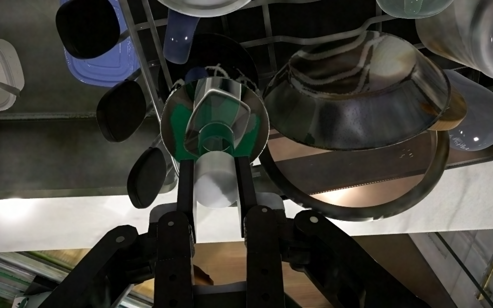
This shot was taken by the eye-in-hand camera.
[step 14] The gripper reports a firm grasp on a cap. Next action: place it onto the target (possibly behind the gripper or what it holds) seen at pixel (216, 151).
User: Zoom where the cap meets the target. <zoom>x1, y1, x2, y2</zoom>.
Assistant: <zoom>170, 110, 270, 210</zoom>
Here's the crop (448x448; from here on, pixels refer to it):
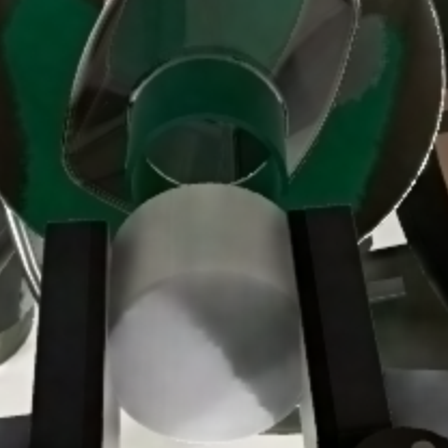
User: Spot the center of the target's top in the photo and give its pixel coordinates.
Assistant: x=206, y=187
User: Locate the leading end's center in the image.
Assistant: x=208, y=269
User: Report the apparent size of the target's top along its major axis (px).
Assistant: 166
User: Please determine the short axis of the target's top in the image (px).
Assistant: 143
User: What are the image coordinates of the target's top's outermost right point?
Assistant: x=289, y=187
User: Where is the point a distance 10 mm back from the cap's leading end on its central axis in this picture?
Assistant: x=209, y=318
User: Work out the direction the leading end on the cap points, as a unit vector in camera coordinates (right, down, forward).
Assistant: [-0.08, -0.51, 0.86]
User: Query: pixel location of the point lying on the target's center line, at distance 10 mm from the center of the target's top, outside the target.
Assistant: x=206, y=229
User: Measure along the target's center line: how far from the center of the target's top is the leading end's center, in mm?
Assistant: 13.7 mm
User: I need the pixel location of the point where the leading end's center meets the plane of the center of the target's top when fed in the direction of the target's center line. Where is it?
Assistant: x=208, y=210
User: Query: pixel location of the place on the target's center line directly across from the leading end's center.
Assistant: x=206, y=245
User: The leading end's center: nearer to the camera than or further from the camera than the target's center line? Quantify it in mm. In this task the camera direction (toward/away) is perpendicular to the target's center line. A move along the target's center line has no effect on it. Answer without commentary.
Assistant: 3.3 mm further
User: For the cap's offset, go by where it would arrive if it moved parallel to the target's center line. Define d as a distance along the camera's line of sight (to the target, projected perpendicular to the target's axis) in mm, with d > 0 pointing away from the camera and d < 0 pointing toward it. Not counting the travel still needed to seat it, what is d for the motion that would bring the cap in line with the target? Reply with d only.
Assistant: -3.3
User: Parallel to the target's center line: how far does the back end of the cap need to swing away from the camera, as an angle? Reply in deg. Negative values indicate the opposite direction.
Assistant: -1
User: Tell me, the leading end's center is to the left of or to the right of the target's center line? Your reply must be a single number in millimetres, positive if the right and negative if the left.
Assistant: 0.2
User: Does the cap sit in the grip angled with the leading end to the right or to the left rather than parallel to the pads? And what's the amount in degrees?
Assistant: 1 degree right
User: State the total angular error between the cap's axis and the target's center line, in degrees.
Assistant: 1
